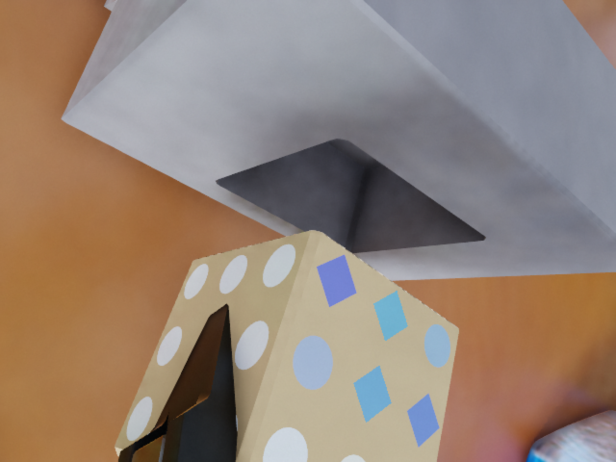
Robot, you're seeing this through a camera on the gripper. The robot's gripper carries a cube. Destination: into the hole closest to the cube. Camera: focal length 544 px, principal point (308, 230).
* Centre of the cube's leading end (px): (322, 289)
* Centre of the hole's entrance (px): (345, 209)
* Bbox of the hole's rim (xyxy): [211, 136, 490, 254]
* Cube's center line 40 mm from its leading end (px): (276, 443)
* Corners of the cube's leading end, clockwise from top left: (193, 255), (318, 222), (463, 325), (324, 331)
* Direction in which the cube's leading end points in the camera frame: [0.28, -0.86, 0.43]
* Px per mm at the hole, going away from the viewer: 1.4

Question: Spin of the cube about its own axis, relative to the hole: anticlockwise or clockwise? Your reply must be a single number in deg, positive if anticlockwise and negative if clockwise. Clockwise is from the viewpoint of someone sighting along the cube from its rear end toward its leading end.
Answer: 0

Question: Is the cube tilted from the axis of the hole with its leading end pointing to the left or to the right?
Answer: Right

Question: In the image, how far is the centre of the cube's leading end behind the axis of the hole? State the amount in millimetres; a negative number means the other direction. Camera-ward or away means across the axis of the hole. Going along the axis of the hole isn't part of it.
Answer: 7

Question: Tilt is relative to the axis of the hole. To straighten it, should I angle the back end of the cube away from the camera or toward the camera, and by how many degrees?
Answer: Away from the camera, 7 degrees
